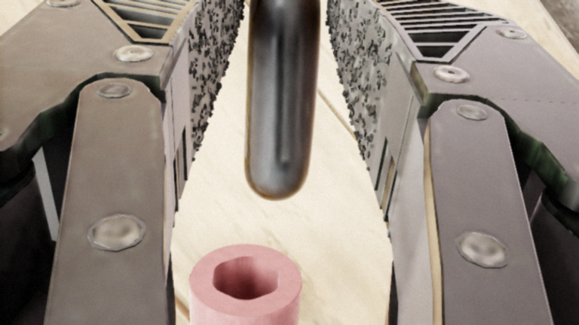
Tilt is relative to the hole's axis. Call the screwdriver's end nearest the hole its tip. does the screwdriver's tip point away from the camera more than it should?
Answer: no
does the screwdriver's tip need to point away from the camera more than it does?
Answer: yes
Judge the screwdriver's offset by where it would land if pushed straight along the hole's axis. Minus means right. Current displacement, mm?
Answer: -7.3 mm
